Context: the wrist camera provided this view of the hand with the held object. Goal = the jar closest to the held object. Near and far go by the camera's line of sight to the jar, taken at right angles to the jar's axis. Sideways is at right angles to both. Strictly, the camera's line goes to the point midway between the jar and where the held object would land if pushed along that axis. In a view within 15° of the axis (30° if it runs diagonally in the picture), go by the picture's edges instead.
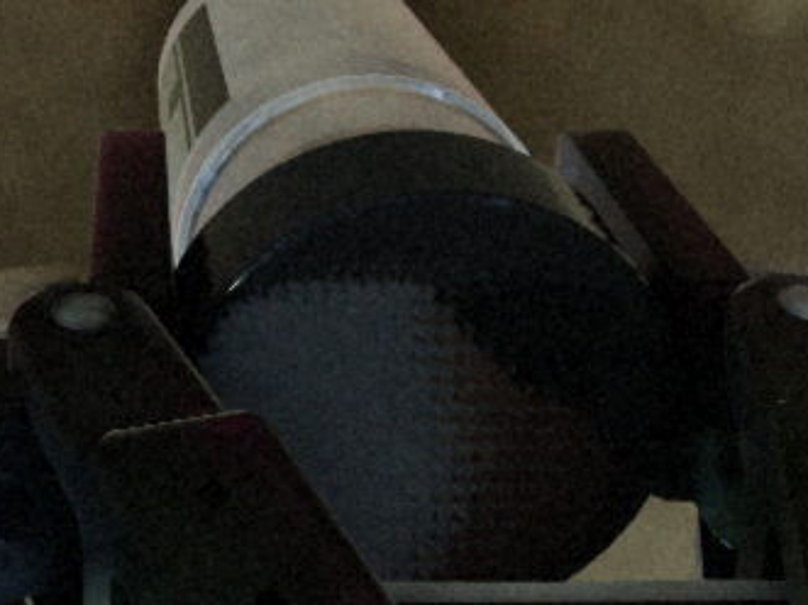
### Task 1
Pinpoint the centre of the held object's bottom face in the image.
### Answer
(393, 346)
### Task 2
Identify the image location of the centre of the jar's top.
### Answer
(386, 308)
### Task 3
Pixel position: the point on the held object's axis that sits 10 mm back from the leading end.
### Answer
(417, 410)
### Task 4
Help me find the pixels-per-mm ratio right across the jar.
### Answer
9.8
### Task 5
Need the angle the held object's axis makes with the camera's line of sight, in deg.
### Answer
35
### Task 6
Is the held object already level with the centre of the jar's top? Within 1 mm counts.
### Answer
No
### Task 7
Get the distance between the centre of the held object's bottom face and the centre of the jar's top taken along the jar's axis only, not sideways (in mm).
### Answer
15.0
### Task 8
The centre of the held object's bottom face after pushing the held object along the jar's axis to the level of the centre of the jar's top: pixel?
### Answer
(369, 283)
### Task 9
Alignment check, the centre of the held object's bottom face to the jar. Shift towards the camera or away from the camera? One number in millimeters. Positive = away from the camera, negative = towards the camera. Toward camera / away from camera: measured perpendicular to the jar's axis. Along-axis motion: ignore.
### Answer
3.2
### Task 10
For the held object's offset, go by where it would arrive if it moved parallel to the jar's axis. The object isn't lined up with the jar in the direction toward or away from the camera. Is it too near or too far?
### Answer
Too near
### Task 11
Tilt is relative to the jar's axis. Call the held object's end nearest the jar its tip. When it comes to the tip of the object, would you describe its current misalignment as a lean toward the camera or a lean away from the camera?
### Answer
Toward
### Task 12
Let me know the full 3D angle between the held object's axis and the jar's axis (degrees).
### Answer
8
